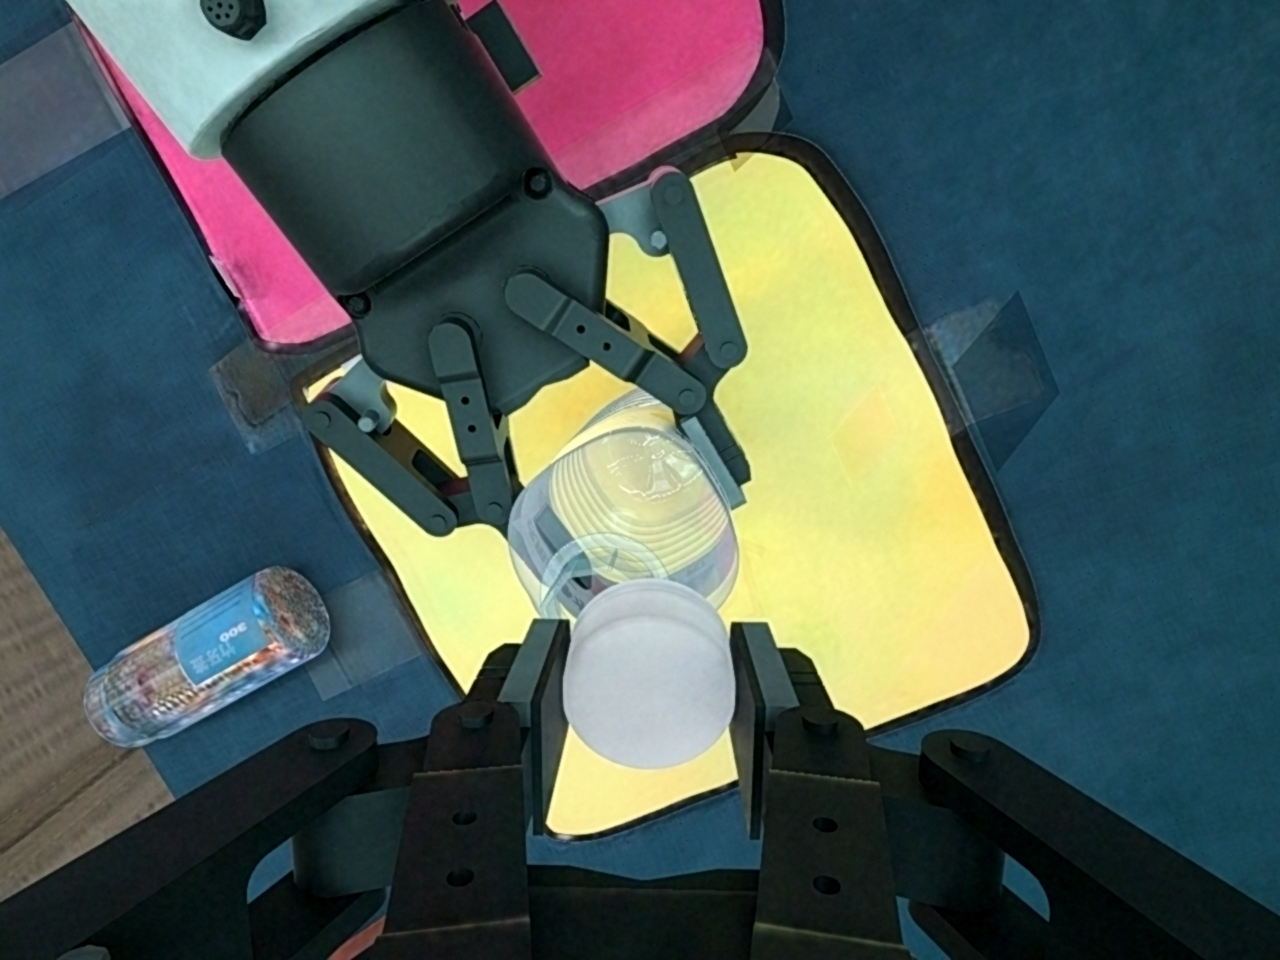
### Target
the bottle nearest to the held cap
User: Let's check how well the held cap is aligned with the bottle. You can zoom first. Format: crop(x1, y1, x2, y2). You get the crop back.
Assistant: crop(500, 410, 950, 860)
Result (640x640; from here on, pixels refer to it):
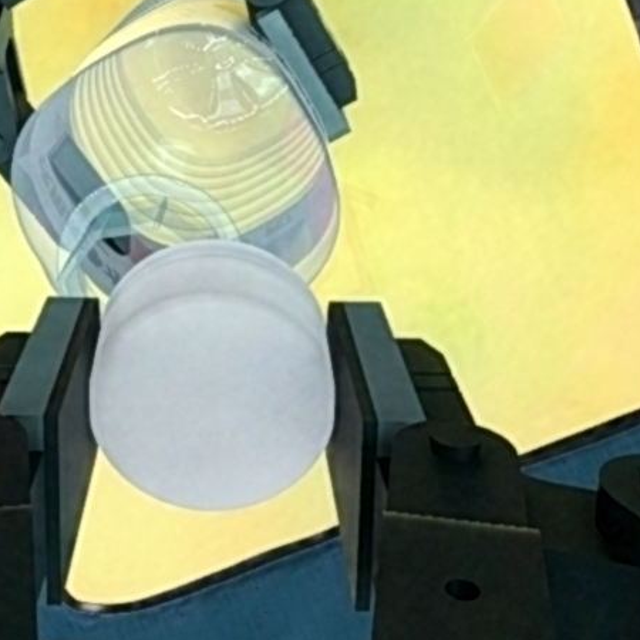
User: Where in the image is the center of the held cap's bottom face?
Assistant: (212, 342)
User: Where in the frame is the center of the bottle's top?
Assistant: (139, 301)
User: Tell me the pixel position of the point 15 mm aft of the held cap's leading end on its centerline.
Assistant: (211, 402)
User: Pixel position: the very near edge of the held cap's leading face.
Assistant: (242, 242)
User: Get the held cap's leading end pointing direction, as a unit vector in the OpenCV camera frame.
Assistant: [0.02, -0.31, 0.95]
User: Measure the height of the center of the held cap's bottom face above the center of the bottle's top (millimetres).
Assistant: 16.2 mm
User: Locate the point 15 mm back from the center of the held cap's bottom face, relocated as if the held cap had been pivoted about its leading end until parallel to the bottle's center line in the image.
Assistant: (204, 391)
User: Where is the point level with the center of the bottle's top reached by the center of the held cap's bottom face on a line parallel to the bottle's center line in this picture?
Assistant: (220, 299)
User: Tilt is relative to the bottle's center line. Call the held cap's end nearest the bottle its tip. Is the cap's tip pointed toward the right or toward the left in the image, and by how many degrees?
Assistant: Toward the left, 5°
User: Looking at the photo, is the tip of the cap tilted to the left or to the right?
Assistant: To the left.
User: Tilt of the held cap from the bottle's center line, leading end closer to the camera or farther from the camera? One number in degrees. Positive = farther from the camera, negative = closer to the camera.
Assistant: -5
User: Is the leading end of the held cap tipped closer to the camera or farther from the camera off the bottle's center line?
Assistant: Closer
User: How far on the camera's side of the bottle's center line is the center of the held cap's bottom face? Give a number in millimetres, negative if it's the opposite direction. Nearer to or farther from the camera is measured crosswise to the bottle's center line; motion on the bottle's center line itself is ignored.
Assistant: 3.9
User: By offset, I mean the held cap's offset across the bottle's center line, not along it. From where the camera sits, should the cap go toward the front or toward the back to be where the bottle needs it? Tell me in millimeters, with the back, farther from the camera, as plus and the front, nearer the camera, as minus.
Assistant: +3.9 mm
